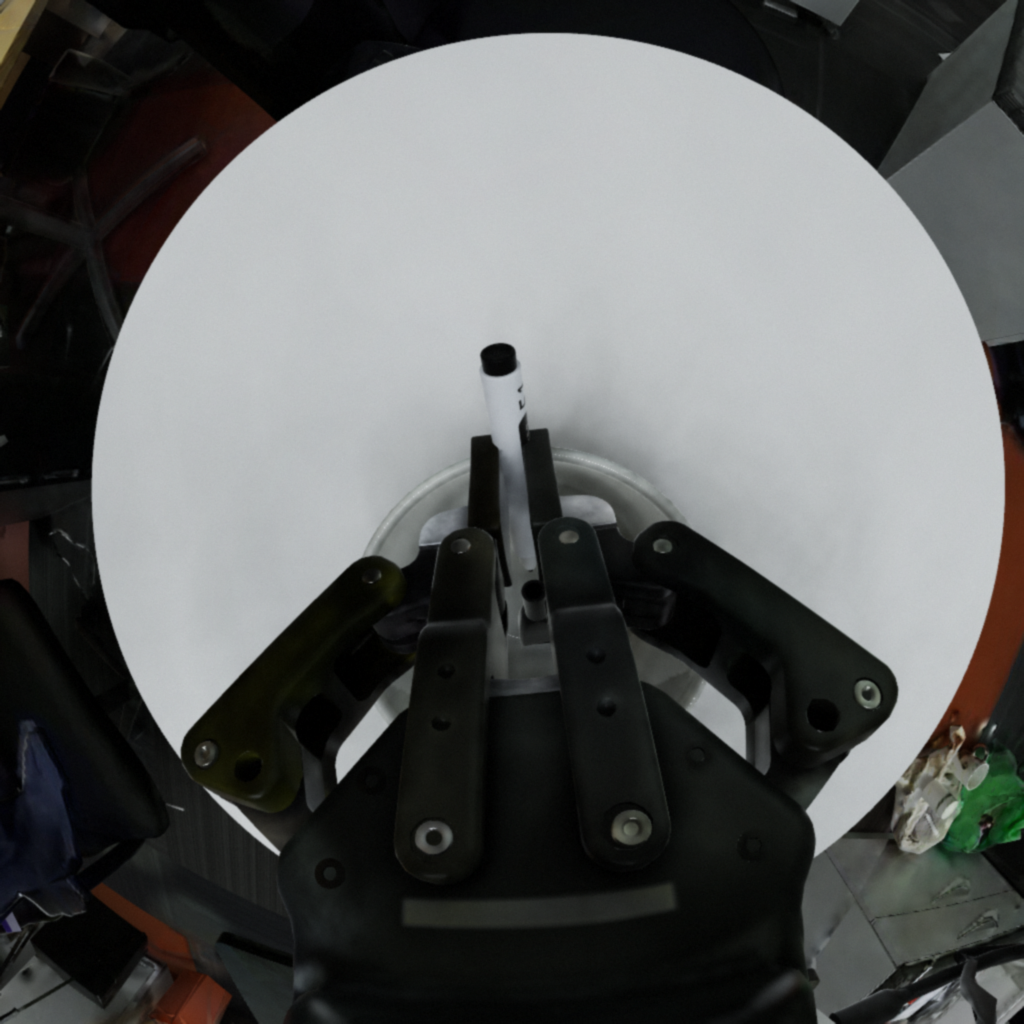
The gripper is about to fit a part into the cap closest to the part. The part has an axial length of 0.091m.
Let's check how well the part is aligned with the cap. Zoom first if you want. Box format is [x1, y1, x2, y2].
[450, 530, 580, 660]
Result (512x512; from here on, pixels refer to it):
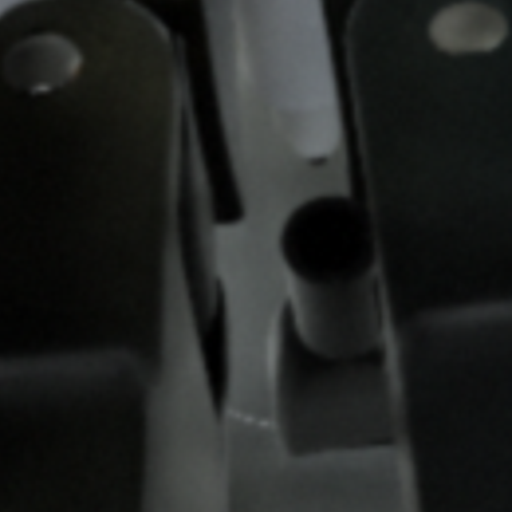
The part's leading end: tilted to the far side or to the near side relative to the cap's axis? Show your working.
If it were straight, the part would be seen about 30° from end-on
It's seen about 33° from end-on
Its rear end leans 33 - 30 = 3° to the far side, so its leading end points to the near side
Answer: Near side
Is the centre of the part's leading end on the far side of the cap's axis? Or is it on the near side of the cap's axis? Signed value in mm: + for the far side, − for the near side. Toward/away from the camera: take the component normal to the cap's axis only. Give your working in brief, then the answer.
Leading end at x=318, y=164, cap at x=330, y=238
Gap along the axis ≈ 18.0 mm
Pushed straight in, it lands at x=332, y=253
Its miss has a component of 15.2 px to the near side
Scale that way ≈ 8.89 px/mm
Offset = 15.2 / 8.89 = 1.7 mm
Answer: -1.7
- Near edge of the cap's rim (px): x=336, y=271
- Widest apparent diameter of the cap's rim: 75 px
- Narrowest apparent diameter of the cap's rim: 65 px
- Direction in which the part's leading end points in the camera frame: [0.11, 0.64, 0.76]
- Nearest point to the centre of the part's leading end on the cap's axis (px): x=316, y=148
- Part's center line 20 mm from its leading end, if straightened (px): x=300, y=45
